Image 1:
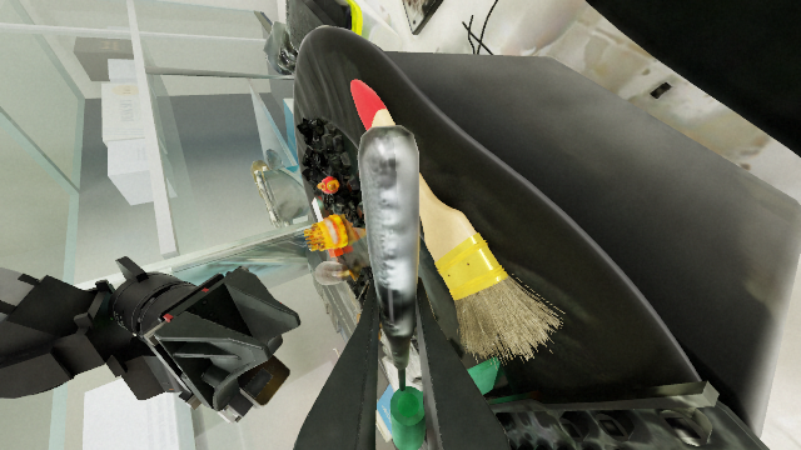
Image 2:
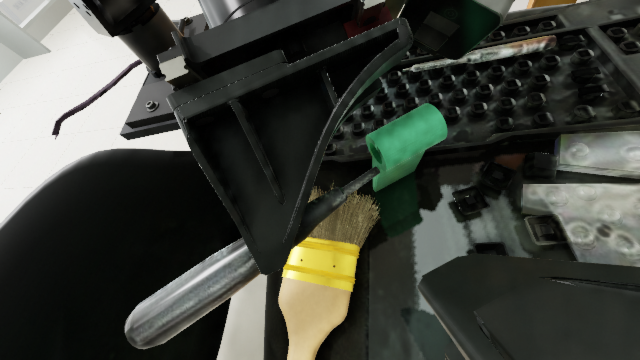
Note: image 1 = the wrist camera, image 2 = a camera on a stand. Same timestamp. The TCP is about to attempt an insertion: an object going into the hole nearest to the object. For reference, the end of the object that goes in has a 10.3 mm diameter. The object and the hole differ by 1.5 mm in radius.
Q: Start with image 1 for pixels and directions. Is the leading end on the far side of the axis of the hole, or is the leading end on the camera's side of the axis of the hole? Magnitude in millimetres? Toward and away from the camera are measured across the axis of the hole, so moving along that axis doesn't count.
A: 7.9 mm to the far side
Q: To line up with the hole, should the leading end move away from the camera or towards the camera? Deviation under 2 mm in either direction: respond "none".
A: Towards
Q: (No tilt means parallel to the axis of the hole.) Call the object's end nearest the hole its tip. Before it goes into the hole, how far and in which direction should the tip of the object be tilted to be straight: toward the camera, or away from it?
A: 5° away from the camera
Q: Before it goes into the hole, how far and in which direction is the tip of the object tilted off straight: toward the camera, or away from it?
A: 5° toward the camera
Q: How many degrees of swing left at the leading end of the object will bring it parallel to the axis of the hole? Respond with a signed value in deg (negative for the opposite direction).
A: 1
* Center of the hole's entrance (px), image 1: (408, 404)
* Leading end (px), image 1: (402, 387)
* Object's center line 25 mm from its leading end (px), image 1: (400, 359)
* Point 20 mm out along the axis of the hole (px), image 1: (408, 386)
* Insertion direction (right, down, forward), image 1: [0.02, 0.87, 0.50]
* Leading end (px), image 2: (377, 169)
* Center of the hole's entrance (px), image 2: (375, 153)
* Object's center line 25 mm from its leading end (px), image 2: (339, 195)
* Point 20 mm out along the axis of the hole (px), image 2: (343, 171)
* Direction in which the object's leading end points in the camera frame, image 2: [0.83, -0.56, 0.02]
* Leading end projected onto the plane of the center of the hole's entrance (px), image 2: (384, 166)
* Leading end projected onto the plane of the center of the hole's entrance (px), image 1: (402, 390)
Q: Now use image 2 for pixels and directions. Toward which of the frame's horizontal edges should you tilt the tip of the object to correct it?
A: Toward the bottom edge
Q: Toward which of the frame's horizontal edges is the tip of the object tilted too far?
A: Toward the top edge
